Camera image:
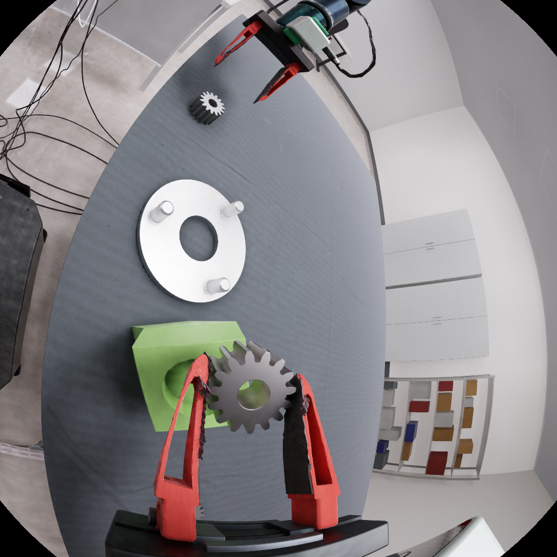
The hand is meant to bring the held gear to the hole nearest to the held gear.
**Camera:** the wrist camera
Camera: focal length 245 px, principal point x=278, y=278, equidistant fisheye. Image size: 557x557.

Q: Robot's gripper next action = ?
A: Swing the held gear's tail end 5 degrees left and 9 degrees to the far side, pivoting on its leading end. Shift the held gear 27.5 mm left and 22.0 mm to the far side. Then guide it straight in.
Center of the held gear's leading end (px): x=240, y=377
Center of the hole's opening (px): x=196, y=390
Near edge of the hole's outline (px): x=190, y=359
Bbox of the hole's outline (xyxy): [162, 359, 231, 416]
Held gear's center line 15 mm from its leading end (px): x=247, y=387
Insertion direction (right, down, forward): [-0.31, -0.11, 0.94]
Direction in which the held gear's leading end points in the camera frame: [-0.38, 0.05, 0.92]
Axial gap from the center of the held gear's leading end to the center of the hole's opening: 28.5 mm
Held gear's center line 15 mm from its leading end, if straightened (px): x=245, y=391
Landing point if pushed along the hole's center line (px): x=232, y=356
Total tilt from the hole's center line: 10 degrees
